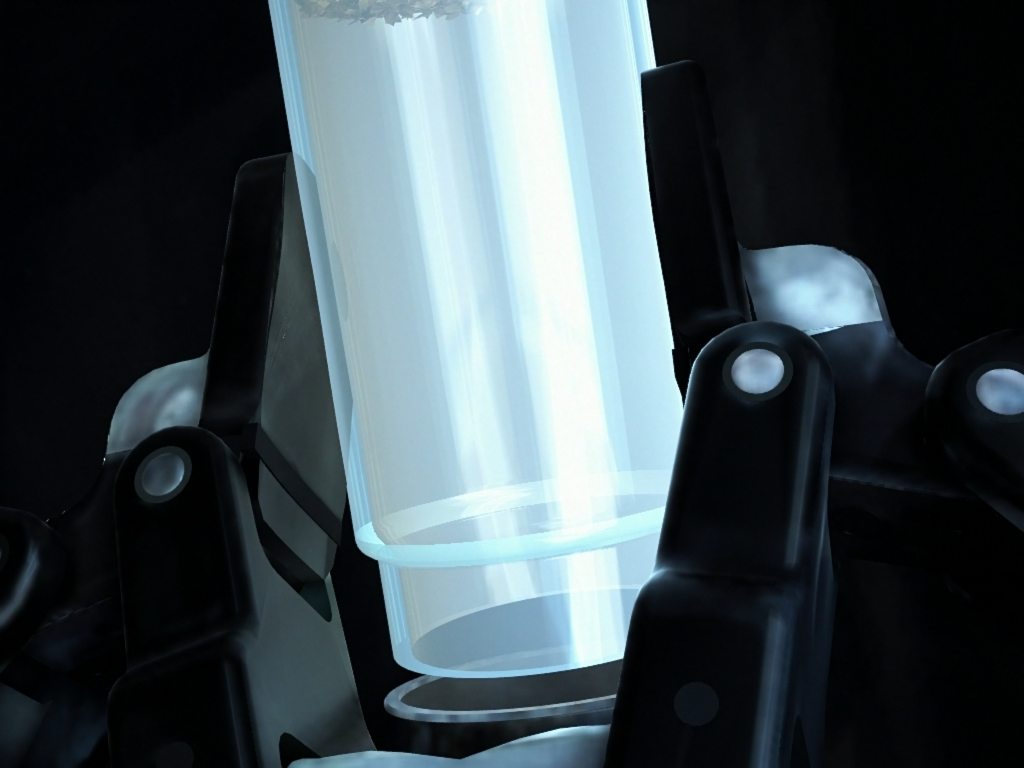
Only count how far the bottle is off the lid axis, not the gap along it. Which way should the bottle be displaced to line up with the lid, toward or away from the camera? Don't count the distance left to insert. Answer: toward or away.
away
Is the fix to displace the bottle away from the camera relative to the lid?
Yes
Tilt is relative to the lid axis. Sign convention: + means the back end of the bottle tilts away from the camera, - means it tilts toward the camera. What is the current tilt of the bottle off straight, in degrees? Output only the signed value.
-6
